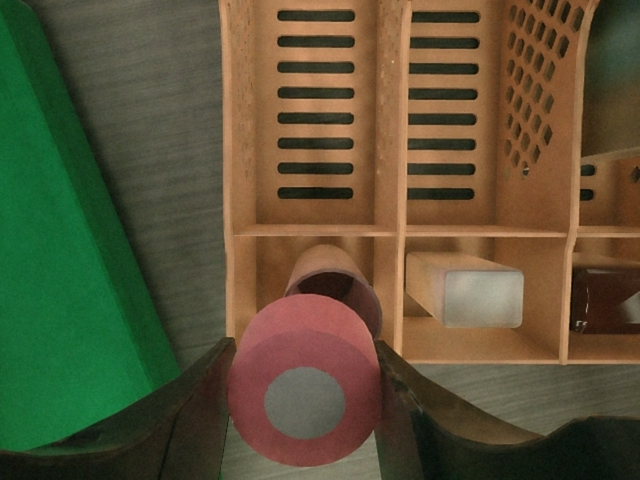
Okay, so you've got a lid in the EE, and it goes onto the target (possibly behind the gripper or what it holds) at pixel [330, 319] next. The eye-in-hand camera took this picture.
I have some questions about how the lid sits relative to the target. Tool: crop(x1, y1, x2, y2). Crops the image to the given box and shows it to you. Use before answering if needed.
crop(150, 180, 450, 480)
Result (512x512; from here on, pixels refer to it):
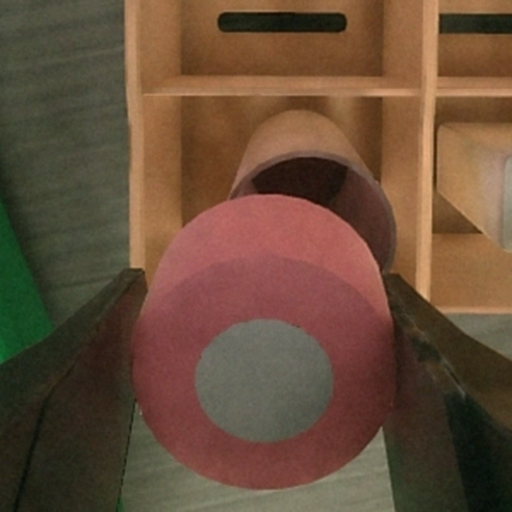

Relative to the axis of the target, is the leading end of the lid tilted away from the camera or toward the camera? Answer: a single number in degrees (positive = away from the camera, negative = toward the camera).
-9

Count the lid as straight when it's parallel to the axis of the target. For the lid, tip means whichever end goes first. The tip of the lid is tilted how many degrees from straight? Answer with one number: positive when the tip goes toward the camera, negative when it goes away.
+9°

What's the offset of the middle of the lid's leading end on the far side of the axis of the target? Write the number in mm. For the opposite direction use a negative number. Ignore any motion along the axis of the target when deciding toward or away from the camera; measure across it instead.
4.5

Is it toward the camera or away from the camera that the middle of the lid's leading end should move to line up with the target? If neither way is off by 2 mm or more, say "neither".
toward

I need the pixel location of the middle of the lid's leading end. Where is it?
(268, 304)

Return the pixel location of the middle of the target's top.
(308, 238)

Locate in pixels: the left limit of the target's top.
(218, 241)

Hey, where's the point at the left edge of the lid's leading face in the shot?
(152, 307)

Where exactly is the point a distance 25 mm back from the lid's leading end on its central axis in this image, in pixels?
(264, 382)

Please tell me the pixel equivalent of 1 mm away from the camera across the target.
4.2

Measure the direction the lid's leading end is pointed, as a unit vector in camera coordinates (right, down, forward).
[-0.01, -0.22, 0.98]

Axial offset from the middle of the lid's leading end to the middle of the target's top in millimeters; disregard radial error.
Unclear when looking along the axis: probably 16 to 34 mm. A side view would settle it.

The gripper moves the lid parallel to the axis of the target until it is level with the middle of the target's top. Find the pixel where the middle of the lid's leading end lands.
(270, 258)
